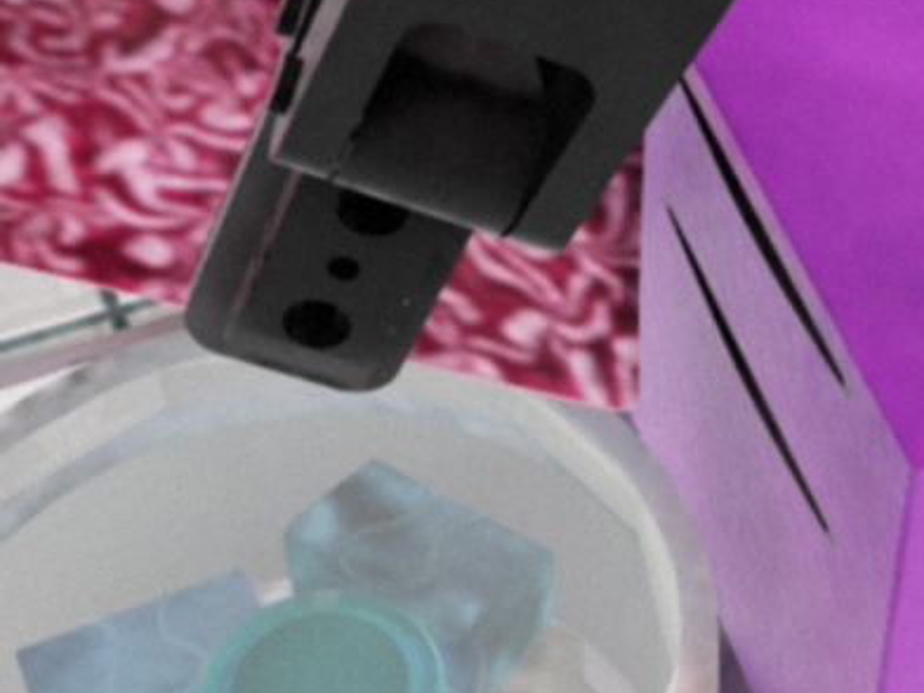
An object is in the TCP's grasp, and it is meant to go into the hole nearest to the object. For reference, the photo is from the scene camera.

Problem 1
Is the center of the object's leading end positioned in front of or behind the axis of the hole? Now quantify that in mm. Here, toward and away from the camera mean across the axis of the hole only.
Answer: 0.1 mm in front
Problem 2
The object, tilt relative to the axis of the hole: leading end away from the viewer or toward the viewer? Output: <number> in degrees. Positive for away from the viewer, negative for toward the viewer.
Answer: 0
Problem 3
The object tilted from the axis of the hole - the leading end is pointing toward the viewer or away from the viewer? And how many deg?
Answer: 0°
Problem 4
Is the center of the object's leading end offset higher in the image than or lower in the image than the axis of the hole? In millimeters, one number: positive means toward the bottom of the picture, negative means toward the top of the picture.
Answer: 0.4
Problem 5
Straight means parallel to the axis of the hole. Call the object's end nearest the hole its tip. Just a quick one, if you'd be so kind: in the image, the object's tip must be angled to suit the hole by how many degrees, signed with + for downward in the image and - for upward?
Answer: -27°
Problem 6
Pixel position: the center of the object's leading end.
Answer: (641, 245)
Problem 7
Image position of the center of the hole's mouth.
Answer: (749, 216)
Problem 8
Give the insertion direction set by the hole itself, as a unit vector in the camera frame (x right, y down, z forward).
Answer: [0.93, -0.23, 0.27]
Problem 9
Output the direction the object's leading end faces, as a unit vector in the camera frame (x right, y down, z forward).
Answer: [0.94, 0.23, 0.25]
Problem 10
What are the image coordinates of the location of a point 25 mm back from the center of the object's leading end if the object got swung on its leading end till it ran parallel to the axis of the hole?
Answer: (435, 294)
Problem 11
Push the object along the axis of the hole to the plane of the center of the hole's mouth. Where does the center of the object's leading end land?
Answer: (750, 219)
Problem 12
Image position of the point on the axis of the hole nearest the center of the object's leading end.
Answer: (641, 242)
